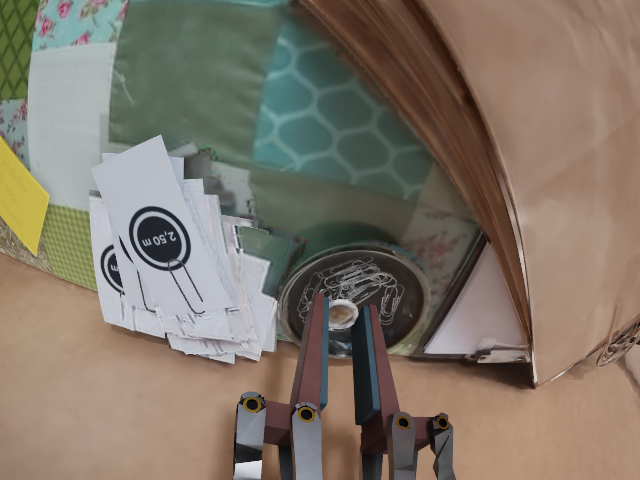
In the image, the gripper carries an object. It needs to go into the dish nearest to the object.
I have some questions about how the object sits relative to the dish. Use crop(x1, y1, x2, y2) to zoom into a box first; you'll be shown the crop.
crop(210, 140, 510, 440)
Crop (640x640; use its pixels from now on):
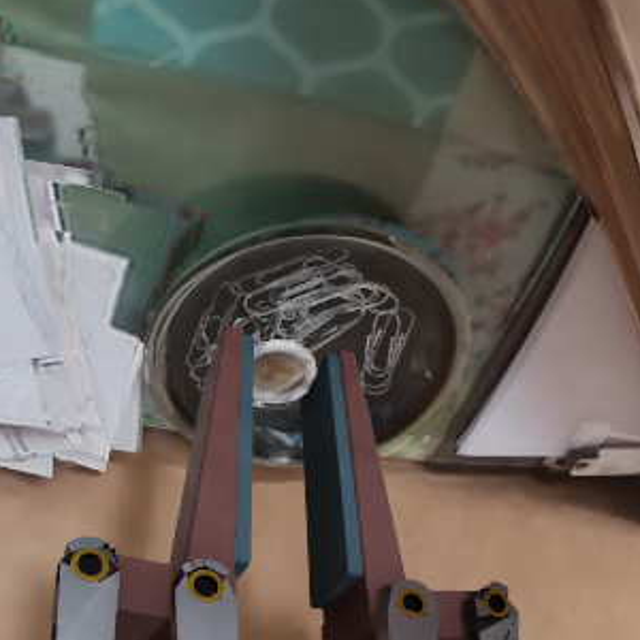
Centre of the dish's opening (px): (311, 370)
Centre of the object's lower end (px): (276, 370)
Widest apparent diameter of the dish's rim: 311 px
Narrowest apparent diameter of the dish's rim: 223 px
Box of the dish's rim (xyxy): [153, 237, 462, 463]
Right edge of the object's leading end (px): (316, 365)
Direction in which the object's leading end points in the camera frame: [0.01, -0.45, 0.89]
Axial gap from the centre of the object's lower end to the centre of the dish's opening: 8 mm
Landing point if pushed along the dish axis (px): (274, 348)
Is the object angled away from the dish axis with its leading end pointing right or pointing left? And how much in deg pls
0 deg
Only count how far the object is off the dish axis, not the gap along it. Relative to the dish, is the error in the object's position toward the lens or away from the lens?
Toward the lens
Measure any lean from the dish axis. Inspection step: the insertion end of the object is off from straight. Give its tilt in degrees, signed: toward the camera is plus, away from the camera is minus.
-4°
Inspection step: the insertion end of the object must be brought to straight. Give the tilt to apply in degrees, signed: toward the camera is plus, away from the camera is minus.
4°
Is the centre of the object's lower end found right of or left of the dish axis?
Left
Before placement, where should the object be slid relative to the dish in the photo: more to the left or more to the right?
It should be slid more to the right.
